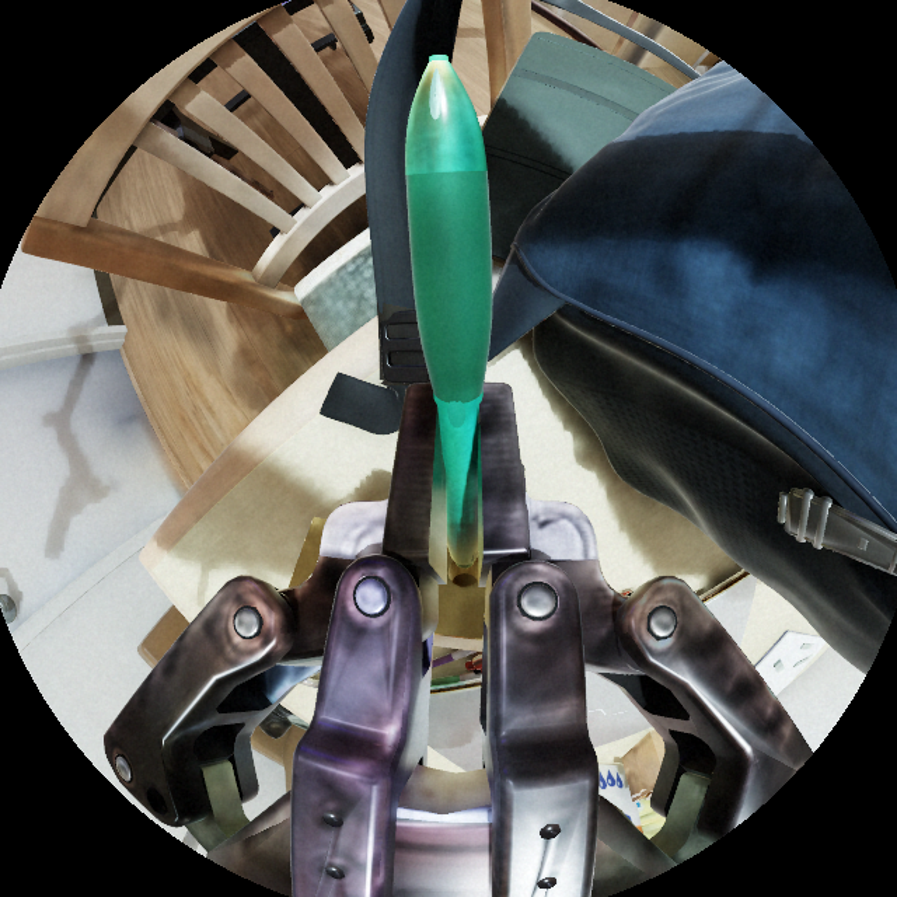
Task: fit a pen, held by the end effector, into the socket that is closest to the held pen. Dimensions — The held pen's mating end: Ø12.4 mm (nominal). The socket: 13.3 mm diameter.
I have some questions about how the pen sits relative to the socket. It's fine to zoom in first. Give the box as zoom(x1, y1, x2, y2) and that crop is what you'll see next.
zoom(390, 470, 540, 620)
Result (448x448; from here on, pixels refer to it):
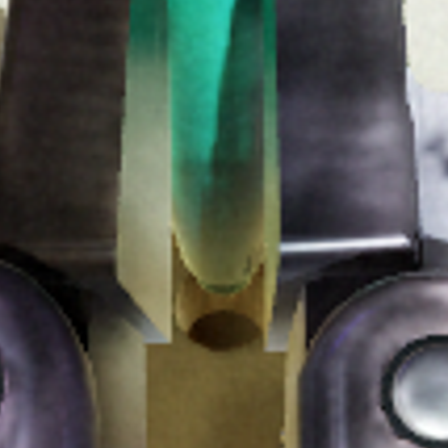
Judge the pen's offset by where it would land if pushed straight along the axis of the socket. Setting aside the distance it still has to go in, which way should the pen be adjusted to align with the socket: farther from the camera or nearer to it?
Nearer
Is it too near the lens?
No
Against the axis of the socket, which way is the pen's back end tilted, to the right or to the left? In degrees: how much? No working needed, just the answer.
0.3° left
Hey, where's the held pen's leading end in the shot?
(223, 271)
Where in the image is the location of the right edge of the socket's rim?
(272, 304)
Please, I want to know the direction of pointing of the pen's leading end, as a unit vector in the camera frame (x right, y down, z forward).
[0.05, 0.66, 0.75]
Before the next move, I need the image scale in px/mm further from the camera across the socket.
6.7
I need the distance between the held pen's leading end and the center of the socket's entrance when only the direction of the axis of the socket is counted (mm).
3.7
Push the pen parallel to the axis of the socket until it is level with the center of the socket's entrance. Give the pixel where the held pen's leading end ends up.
(224, 280)
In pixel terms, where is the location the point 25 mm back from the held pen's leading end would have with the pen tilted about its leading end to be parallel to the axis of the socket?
(222, 191)
